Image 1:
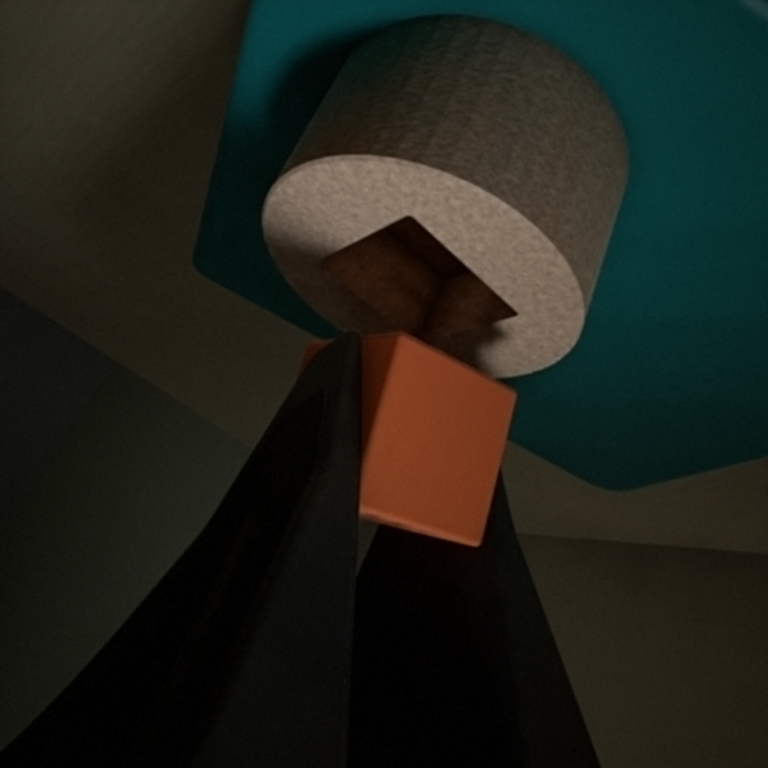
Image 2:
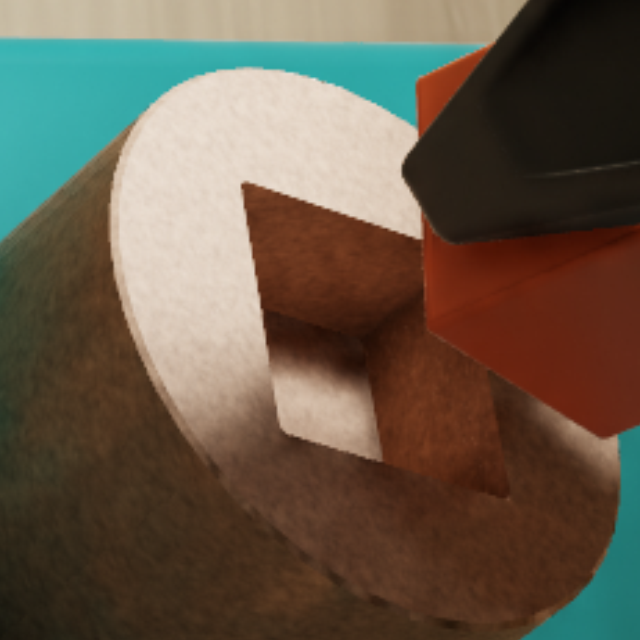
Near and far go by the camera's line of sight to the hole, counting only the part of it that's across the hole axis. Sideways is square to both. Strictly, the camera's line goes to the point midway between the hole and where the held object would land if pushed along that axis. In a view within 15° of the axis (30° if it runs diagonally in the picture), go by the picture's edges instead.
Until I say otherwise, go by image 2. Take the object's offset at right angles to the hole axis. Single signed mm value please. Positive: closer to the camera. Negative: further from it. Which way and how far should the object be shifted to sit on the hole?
4.8
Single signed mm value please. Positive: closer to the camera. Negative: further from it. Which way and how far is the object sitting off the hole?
-4.8
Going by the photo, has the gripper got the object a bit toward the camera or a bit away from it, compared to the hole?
A bit away from the camera, 4.8 mm.
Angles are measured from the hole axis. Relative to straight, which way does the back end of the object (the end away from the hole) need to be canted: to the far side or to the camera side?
Camera side
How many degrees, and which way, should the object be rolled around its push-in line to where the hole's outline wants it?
3° counterclockwise.
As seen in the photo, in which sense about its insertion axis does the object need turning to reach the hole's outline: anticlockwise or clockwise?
anticlockwise
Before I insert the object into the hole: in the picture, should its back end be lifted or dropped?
Lifted
